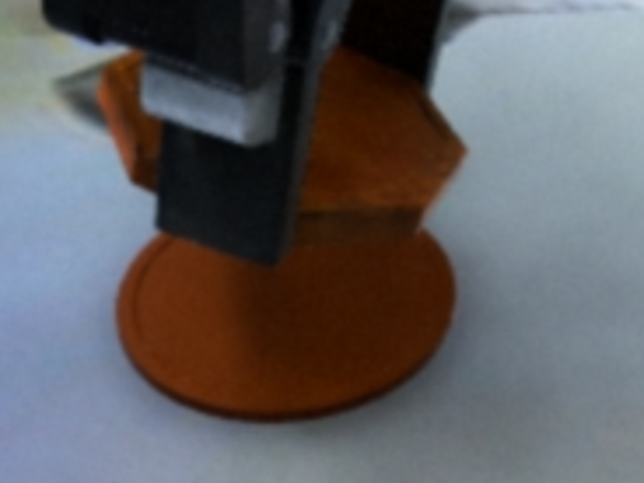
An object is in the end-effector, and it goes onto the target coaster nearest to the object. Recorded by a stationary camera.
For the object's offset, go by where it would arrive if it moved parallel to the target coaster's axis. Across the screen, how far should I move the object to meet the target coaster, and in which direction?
1.5 mm to the right
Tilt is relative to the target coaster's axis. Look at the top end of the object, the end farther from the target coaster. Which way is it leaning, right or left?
Right
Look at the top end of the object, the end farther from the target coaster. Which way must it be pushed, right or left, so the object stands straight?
Left
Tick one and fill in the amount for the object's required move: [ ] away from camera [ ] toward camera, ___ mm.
Toward camera, 5.8 mm
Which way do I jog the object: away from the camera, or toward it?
toward
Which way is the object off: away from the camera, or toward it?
away
